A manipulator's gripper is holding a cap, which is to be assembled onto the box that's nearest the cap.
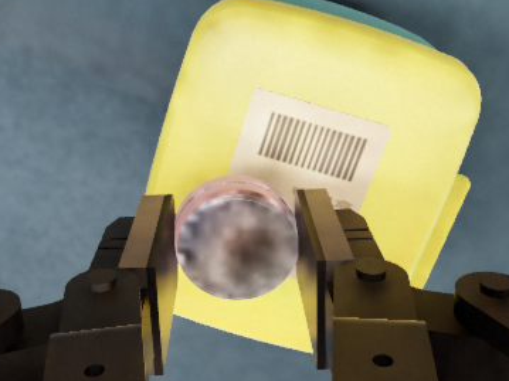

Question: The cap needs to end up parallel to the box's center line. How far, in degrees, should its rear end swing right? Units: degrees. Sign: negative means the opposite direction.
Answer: -4

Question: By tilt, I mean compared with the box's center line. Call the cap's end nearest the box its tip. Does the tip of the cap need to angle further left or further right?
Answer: Further right

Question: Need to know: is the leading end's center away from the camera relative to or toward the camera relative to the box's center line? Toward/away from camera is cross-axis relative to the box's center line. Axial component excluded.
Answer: Away

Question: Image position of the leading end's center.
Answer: (235, 230)

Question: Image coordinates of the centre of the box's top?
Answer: (294, 206)

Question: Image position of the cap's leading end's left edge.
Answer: (173, 229)

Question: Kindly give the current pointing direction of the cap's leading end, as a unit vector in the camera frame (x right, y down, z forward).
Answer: [0.00, -0.34, 0.94]

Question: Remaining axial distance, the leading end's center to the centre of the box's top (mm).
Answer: 11.8 mm

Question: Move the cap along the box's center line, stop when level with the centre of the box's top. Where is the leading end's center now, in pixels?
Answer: (237, 206)

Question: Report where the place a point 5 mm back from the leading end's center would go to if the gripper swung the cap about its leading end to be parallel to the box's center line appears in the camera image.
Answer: (233, 241)
